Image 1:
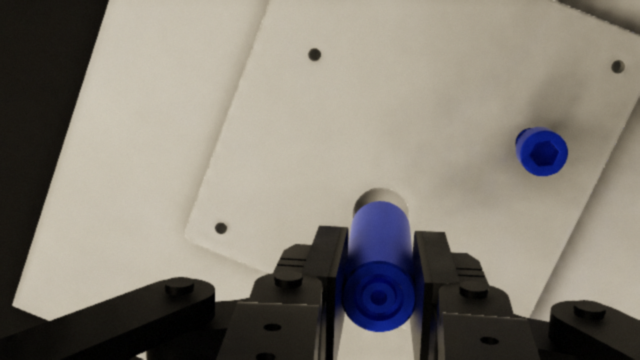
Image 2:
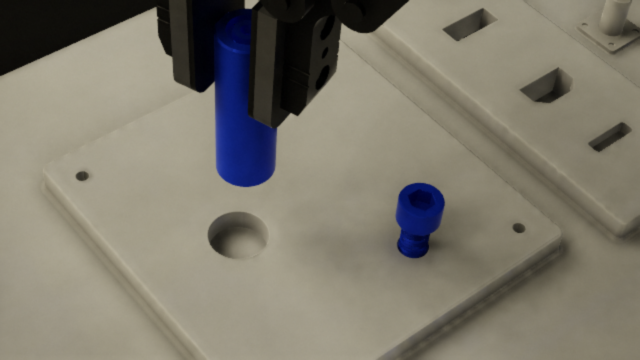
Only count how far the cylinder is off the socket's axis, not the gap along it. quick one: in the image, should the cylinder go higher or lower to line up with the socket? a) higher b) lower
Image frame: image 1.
b
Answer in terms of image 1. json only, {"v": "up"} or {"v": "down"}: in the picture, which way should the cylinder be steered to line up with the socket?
{"v": "down"}
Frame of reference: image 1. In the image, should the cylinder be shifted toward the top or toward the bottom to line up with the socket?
Toward the bottom
